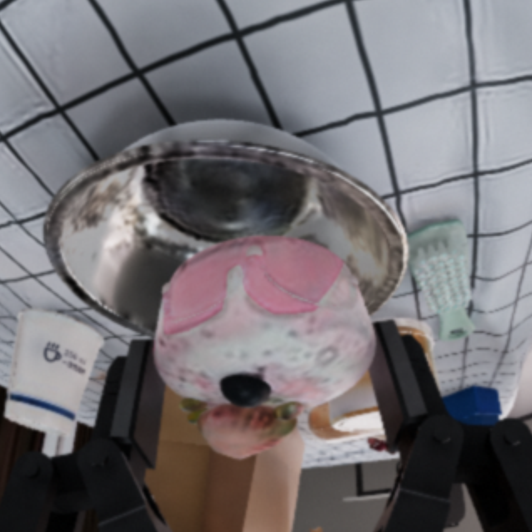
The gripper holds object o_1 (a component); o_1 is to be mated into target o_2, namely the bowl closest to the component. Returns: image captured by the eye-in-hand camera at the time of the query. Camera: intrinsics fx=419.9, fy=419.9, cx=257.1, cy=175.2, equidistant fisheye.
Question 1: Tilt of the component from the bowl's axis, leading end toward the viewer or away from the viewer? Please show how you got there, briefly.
If it were straight, the component would be seen about 60° from end-on
It's seen about 56° from end-on
Its tail end leans 60 - 56 = 4° toward the viewer, so its leading end points away from the viewer
Answer: away
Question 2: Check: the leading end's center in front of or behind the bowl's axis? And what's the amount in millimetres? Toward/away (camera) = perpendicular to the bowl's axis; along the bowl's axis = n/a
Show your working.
Leading end at [264, 292], bowl at [222, 285]
Gap along the axis ≈ 3.7 mm
Pushed straight in, it lands at [264, 283]
Its miss has a component of 3.4 px toward the viewer
Scale that way ≈ 1.39 px/mm
Offset = 3.4 / 1.39 = 2.4 mm
Answer: in front, 2.4 mm
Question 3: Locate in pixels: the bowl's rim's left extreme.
[62, 270]
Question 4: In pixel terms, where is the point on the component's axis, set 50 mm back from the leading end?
[274, 428]
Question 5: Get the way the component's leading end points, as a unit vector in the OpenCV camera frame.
[-0.05, -0.64, 0.77]
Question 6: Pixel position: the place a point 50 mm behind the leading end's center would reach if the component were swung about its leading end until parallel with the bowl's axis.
[263, 431]
